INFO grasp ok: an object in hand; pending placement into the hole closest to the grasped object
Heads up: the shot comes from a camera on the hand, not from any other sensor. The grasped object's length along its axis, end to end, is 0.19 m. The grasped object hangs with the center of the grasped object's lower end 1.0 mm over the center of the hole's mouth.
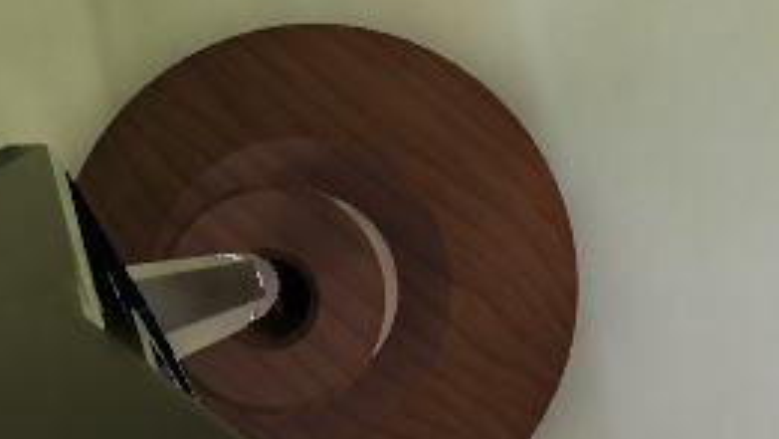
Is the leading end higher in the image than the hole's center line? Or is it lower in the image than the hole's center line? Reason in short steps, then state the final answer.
Leading end at [249, 285], hole at [268, 299]
Gap along the axis ≈ 1.0 mm
Pushed straight in, it lands at [250, 285]
Its miss has a component of 13.8 px toward the top of the picture
Scale that way ≈ 8.97 px/mm
Offset = 13.8 / 8.97 = 1.5 mm
=> higher
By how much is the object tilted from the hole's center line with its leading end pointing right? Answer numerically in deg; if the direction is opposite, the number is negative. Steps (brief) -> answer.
Leading end at [249, 285]
50 mm back along its center line: [184, 303]
If it were straight, that would be at [182, 299]
The difference has a component of 2.0 px right
At about 11.62 px/mm, that's 2.0 / 11.62 = 0.2 mm
Its rear end leans asin(0.2 / 50) = 0° that way
=> 0
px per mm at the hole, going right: 8.9
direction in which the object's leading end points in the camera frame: [0.12, -0.01, 0.99]
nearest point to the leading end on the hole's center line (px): [267, 299]
